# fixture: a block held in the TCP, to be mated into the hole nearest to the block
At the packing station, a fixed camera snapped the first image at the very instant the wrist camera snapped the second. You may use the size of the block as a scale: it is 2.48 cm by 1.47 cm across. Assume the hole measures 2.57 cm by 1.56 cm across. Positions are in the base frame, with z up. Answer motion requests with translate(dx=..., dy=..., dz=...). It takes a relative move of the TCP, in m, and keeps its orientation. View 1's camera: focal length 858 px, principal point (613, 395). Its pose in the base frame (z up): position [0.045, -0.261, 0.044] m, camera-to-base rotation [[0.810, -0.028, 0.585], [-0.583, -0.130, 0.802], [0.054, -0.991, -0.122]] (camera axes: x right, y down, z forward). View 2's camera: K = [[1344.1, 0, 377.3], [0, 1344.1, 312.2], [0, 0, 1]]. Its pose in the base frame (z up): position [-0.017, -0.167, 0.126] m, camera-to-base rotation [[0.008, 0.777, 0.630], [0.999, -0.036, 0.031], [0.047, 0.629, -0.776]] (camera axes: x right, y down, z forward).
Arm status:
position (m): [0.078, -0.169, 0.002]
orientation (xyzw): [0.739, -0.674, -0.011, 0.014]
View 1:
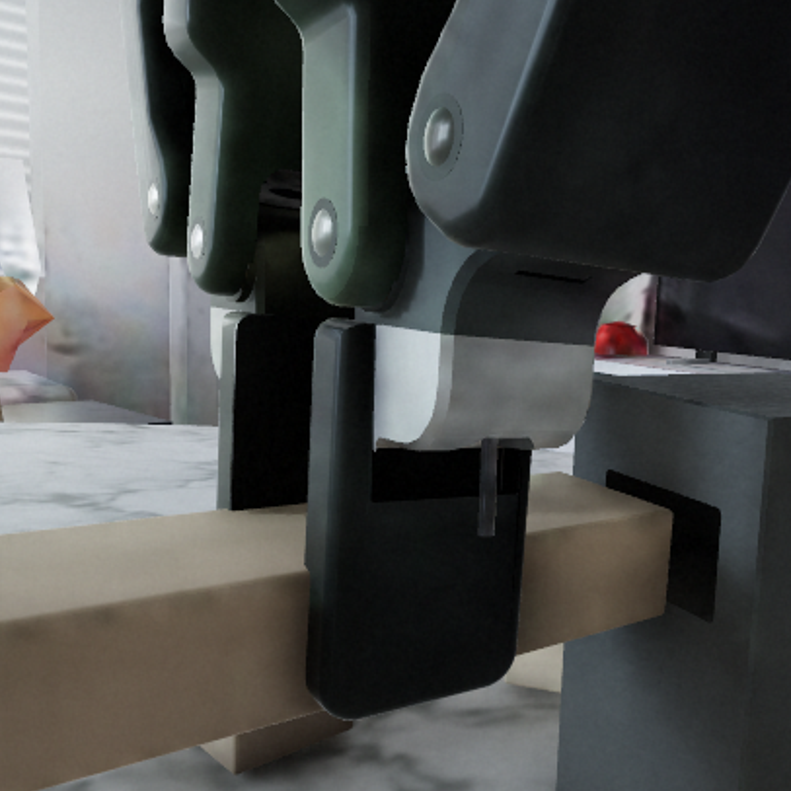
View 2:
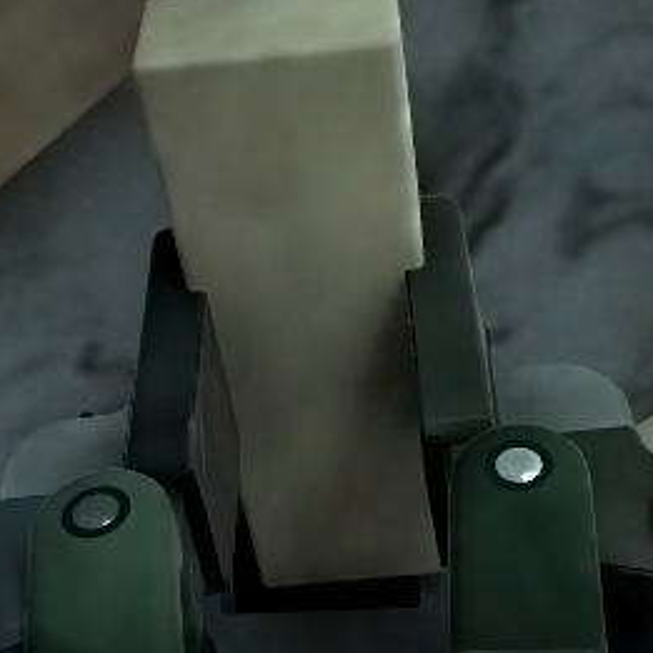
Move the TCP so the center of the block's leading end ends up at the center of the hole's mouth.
translate(dx=0.004, dy=-0.005, dz=0.001)
